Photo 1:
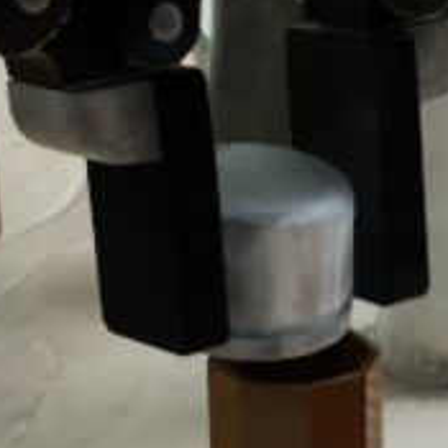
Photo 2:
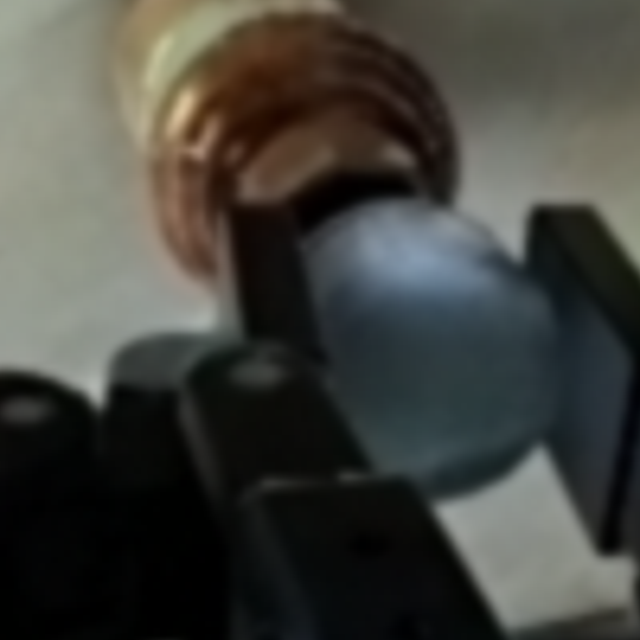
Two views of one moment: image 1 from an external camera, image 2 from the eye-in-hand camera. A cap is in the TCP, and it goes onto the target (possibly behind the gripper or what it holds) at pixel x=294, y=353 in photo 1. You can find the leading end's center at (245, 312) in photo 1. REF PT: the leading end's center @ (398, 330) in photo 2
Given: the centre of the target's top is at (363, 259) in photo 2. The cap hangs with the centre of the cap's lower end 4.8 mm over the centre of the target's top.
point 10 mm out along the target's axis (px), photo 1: (292, 286)
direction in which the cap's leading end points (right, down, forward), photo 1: [-0.06, 0.88, 0.47]
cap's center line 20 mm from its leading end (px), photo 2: (434, 376)
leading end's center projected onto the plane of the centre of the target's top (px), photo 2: (389, 316)
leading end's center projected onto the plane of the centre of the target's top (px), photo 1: (246, 344)
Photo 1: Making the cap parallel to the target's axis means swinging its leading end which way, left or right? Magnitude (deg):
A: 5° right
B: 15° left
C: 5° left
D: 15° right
A
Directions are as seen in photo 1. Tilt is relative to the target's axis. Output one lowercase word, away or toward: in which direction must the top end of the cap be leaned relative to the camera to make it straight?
away
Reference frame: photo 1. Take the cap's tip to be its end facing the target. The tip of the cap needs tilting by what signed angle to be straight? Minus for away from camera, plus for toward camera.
+4°
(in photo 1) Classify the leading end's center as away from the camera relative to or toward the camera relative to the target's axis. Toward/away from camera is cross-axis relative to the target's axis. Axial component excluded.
away
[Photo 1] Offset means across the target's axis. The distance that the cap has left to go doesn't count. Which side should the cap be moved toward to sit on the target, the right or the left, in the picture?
right
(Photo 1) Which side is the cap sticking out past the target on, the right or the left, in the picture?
left
